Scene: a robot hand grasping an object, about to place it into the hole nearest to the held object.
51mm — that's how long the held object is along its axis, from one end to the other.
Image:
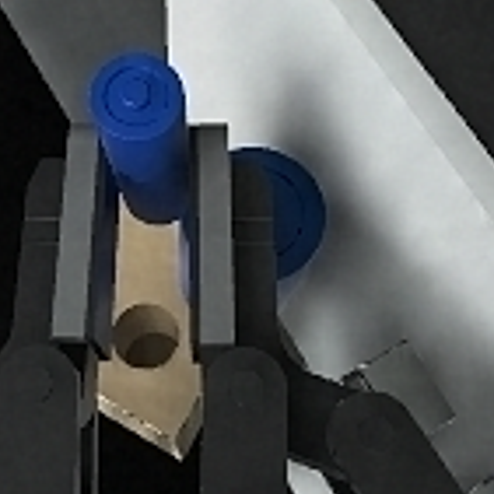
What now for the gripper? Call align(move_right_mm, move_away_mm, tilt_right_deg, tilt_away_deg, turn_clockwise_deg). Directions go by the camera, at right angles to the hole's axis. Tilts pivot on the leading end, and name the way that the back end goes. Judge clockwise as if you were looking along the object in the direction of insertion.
align(-11.3, -5.6, 1, 9, 0)

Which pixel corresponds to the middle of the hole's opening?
x=145, y=335

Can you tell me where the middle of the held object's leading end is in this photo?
x=158, y=194

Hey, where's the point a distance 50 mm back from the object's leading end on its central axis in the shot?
x=136, y=94

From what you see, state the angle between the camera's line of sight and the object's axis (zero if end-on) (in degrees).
17°

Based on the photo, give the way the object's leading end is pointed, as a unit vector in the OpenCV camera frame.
[0.06, 0.29, 0.96]

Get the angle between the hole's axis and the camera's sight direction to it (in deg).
17°

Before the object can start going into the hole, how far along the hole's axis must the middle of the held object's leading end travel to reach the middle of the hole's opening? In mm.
Can't tell exactly at this size: about 66 to 90 mm. A closer look would help.

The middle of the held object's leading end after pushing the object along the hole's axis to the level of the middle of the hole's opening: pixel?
x=178, y=308

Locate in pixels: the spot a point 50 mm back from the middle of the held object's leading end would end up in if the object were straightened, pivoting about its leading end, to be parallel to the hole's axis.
x=131, y=46
